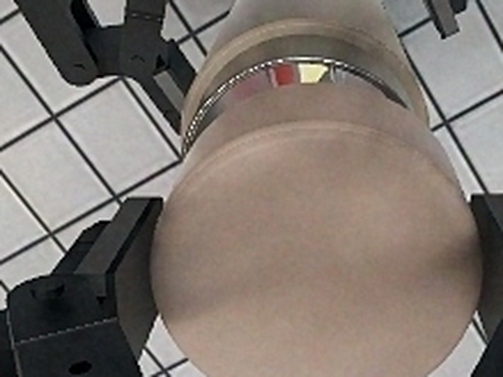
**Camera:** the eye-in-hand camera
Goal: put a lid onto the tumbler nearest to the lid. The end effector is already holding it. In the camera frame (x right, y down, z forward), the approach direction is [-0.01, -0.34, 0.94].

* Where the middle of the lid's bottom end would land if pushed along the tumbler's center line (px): (317, 202)
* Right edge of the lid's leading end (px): (461, 221)
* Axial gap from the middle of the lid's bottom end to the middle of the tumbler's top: 8 mm
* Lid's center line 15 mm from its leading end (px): (317, 253)

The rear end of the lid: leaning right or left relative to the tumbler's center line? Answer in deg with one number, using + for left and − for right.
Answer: 1
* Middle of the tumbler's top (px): (304, 175)
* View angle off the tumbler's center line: 25°
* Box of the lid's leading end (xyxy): [173, 81, 461, 339]
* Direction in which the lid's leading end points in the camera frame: [0.00, -0.34, 0.94]

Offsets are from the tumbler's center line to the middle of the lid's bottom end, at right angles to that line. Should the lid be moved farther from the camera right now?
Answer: No
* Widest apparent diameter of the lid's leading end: 288 px
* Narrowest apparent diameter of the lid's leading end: 257 px
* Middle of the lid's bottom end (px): (317, 218)
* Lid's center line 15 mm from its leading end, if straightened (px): (317, 253)
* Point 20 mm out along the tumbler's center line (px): (302, 217)
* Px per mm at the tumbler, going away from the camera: 4.0
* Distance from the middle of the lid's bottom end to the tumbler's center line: 7 mm
